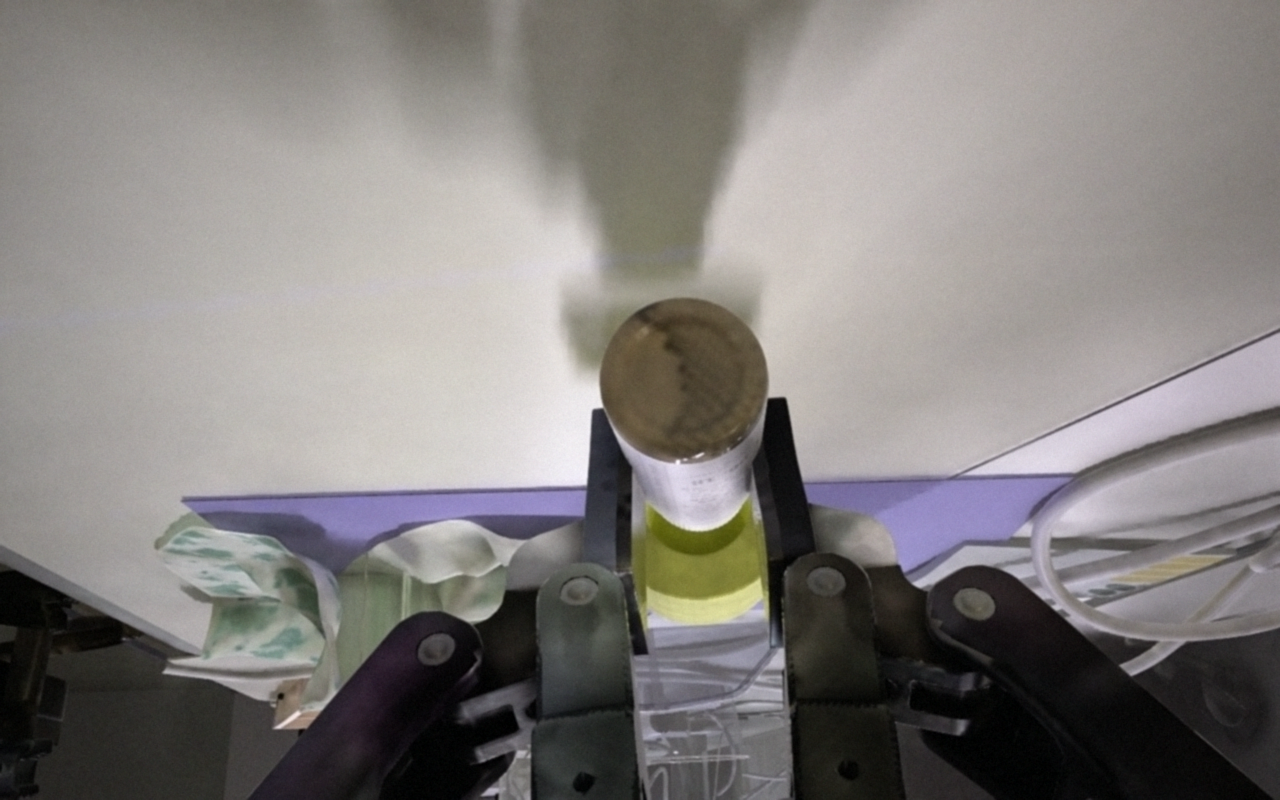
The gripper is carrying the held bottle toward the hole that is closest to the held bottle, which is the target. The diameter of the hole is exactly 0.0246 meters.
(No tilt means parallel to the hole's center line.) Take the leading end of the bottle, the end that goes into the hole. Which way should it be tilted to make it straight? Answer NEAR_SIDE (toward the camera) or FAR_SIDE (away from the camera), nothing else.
NEAR_SIDE

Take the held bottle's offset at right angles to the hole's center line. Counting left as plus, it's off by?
-1 mm

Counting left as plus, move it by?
1 mm
